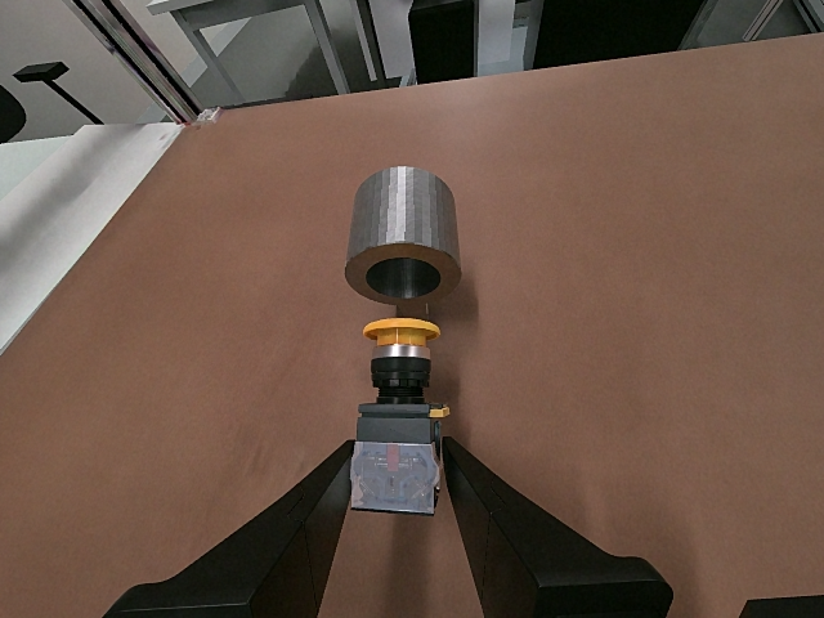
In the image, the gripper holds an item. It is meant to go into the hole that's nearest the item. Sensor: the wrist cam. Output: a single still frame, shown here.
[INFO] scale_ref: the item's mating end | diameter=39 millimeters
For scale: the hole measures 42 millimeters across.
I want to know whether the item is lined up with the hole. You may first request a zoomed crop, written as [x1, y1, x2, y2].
[190, 170, 560, 540]
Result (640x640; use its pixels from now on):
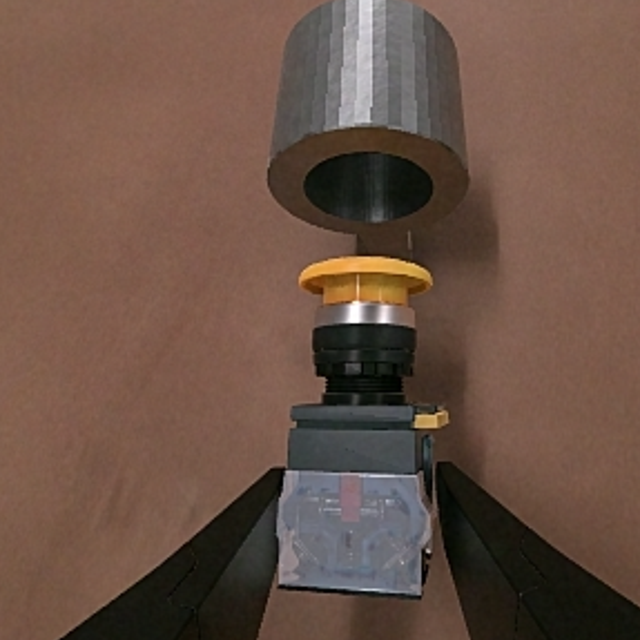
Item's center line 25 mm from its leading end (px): [365, 352]
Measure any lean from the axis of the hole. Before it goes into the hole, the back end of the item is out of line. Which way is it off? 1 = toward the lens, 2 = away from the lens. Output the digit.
2
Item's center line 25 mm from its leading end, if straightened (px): [364, 350]
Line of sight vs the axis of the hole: 58°
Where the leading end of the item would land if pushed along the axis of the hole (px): [367, 191]
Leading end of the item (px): [366, 267]
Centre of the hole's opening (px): [368, 191]
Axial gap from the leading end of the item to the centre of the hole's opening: 26.8 mm
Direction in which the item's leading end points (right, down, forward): [0.00, -0.95, 0.31]
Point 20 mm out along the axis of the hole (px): [367, 246]
